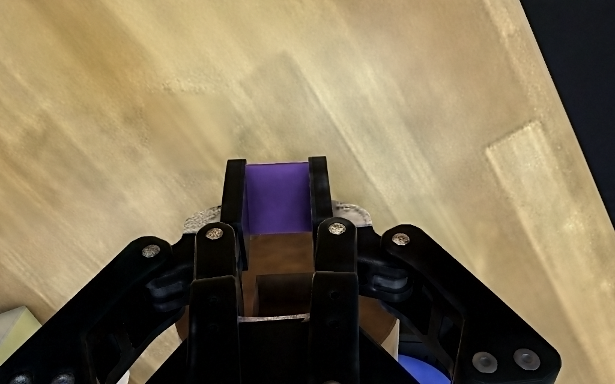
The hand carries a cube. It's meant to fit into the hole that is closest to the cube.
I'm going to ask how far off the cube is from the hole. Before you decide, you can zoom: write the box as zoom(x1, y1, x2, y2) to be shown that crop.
zoom(130, 110, 370, 350)
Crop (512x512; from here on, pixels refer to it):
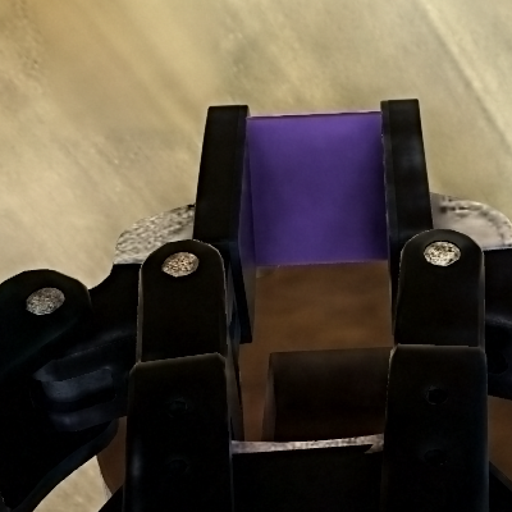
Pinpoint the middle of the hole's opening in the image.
(335, 392)
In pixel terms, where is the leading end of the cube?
(323, 254)
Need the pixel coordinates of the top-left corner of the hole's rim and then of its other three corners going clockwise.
(269, 352), (403, 346), (409, 437), (260, 444)
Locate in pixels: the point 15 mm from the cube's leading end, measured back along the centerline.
(319, 171)
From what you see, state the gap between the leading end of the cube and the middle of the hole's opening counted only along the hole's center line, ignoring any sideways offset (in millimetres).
32.1 mm
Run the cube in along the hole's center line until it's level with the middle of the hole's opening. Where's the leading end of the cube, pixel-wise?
(334, 393)
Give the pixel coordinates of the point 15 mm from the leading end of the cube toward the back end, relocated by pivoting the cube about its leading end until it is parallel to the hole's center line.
(317, 182)
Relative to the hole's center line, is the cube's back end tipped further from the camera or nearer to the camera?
Further
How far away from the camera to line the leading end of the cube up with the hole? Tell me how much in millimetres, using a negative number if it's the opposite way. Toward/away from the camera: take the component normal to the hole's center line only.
0.2
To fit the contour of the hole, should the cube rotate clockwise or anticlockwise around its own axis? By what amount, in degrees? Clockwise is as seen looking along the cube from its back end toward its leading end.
Clockwise, 2°
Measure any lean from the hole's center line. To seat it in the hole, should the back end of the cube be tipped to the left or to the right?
left
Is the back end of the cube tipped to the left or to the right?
right
